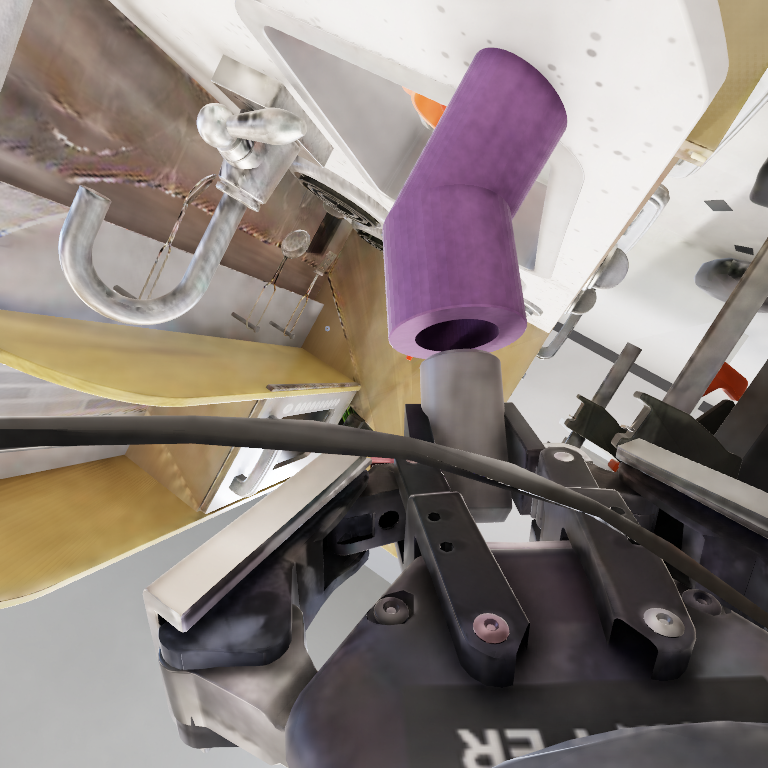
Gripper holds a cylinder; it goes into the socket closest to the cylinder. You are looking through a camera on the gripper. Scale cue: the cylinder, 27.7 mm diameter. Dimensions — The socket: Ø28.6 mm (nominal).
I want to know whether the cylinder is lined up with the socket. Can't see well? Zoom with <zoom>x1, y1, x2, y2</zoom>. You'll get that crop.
<zoom>340, 290, 620, 570</zoom>
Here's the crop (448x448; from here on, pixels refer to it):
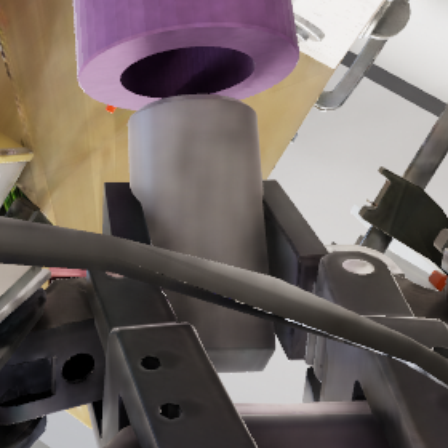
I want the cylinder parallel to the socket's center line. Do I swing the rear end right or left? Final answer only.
Right
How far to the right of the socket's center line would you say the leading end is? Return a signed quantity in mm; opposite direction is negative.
0
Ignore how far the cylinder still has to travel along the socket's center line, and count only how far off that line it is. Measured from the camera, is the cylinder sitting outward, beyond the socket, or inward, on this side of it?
Outward
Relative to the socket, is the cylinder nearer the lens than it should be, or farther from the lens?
Farther
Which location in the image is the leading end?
(191, 112)
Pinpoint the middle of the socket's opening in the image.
(186, 74)
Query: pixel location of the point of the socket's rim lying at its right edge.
(255, 66)
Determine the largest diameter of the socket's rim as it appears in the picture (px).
136
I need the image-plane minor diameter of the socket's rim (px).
50
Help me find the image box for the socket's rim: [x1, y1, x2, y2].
[120, 46, 255, 98]
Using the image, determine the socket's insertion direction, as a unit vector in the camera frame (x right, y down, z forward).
[-0.05, -0.96, 0.29]
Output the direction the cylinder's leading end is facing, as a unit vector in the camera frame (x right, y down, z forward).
[-0.01, -0.96, 0.26]
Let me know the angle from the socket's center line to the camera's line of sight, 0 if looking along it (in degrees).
68
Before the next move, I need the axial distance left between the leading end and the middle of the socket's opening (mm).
7
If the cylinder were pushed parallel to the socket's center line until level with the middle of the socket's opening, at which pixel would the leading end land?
(188, 83)
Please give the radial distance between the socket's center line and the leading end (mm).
5
